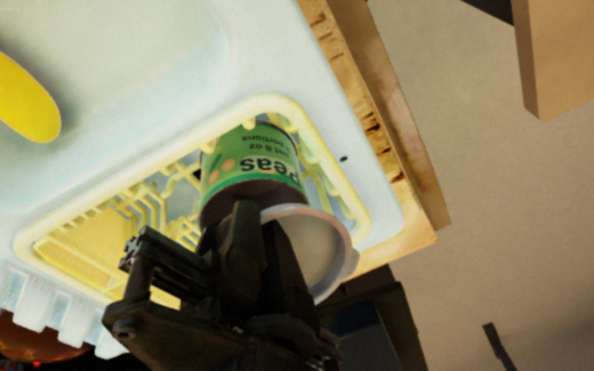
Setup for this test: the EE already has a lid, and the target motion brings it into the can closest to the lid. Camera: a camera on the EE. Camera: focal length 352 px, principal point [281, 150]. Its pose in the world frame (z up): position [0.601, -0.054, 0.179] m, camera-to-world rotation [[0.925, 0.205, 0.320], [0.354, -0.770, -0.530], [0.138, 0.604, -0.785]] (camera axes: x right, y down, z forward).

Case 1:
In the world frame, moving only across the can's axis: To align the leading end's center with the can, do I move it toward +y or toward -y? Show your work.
Move to the right ≈ -12.3 mm, along [0.91, 0.42, 0.00]
Move further from the camera ≈ 3.2 mm, along [0.42, -0.91, 0.00]
y: -12.3 × 0.42 + 3.2 × -0.91 = -8.1 mm
=> -y

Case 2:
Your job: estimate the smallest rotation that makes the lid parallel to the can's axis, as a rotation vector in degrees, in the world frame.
[14, -2, 0]

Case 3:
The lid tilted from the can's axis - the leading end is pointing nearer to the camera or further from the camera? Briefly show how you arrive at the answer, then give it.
Leading end at [283, 252]
10 mm back along its center line: [288, 266]
If it were straight, that would be at [286, 270]
The difference has a component of 2.6 px nearer to the camera
At about 1.21 px/mm, that's 2.6 / 1.21 = 2.1 mm
Its tail end leans asin(2.1 / 10) = 12° that way, so its leading end points further from the camera
=> Further

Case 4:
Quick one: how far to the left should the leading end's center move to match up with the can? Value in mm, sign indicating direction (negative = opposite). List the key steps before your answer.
Leading end at [283, 252], can at [255, 220]
Gap along the axis ≈ 26.6 mm
Pushed straight in, it lands at [276, 213]
Its miss has a component of 21.8 px to the right
Scale that way ≈ 1.78 px/mm
Offset = 21.8 / 1.78 = 12.2 mm
=> 12.2

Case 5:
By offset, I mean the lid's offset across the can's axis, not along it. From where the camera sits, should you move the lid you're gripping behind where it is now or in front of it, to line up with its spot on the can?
Behind

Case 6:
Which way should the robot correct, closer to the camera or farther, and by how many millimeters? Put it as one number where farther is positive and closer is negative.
+3.2 mm

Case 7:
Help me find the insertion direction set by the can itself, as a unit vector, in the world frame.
[0.00, 0.00, -1.00]

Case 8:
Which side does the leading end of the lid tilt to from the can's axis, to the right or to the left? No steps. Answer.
Left

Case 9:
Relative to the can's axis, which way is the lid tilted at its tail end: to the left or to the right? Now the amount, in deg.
Right, 8°

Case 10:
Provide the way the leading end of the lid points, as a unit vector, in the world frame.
[-0.03, -0.25, -0.97]
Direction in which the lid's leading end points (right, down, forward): [-0.25, -0.40, 0.88]
